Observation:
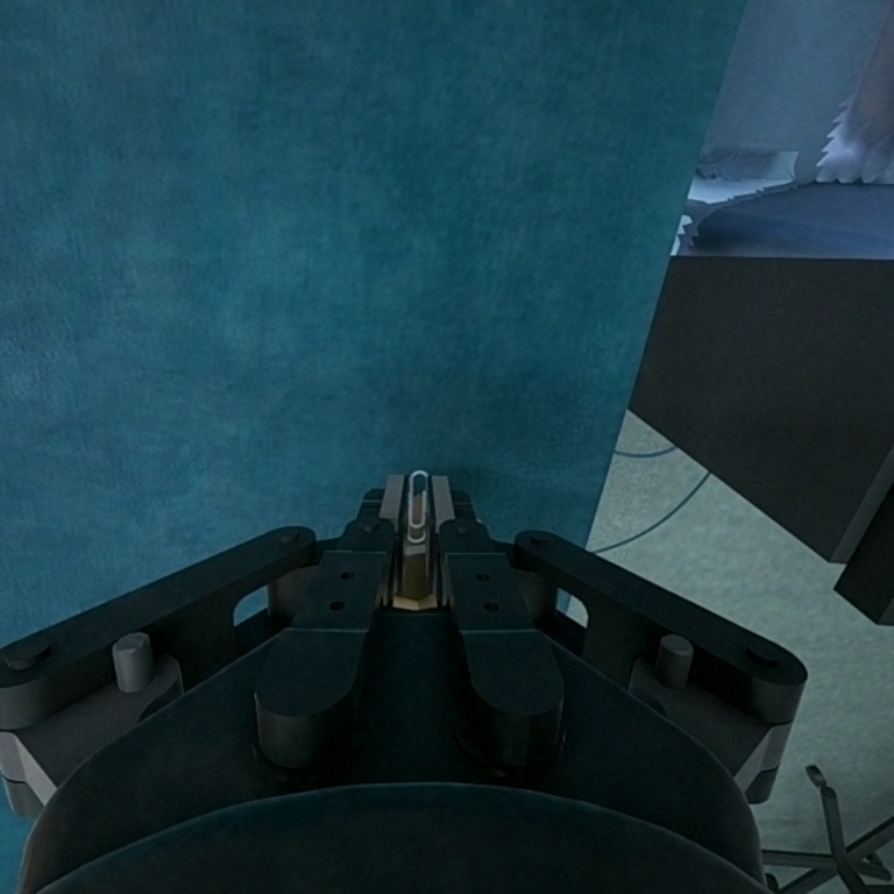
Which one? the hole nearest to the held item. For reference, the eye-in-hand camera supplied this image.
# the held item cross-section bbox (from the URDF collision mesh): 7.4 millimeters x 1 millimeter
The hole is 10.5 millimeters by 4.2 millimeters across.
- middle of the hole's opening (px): (418, 549)
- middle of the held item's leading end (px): (416, 542)
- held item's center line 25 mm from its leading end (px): (418, 478)
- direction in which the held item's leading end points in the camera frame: [-0.05, 0.93, 0.37]
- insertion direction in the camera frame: [0.14, 0.91, 0.39]
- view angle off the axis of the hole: 56 degrees
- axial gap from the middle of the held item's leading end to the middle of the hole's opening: 0.8 mm
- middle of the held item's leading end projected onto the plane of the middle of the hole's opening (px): (416, 544)
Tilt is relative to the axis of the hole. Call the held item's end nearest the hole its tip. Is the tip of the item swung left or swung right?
It's swung left.
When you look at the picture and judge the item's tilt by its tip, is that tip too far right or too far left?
The tip is too far left.
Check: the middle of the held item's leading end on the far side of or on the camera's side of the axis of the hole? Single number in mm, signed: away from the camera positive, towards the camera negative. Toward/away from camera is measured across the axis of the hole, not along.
3.3
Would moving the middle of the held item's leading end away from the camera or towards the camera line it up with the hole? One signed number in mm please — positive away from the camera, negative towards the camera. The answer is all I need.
-3.3
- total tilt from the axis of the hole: 11 degrees
